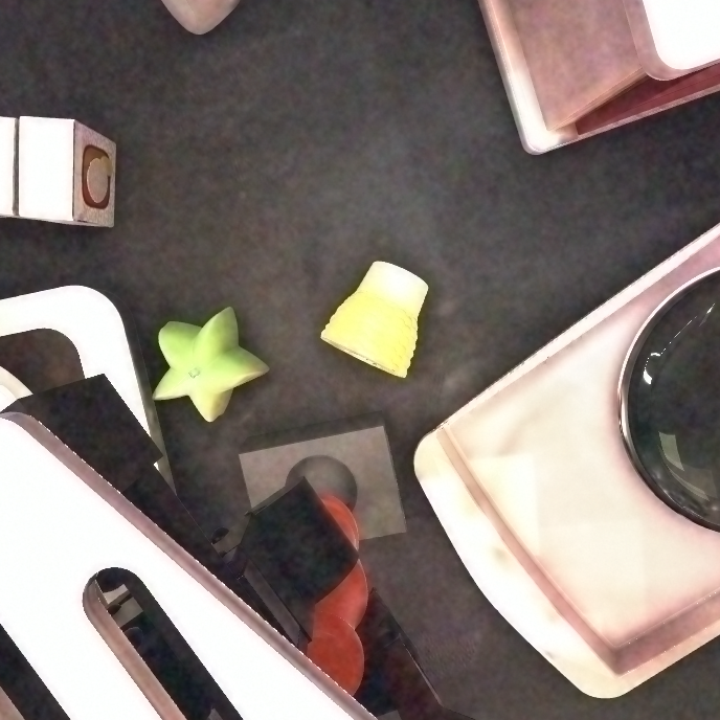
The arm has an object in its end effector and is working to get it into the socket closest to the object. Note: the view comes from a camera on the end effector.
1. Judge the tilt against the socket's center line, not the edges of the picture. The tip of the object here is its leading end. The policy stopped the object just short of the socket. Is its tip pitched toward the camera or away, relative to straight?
Its tip is pitched away from the camera.

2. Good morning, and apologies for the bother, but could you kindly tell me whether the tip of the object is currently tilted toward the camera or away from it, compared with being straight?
Away

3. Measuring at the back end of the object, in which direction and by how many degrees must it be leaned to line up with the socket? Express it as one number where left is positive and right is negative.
+3°
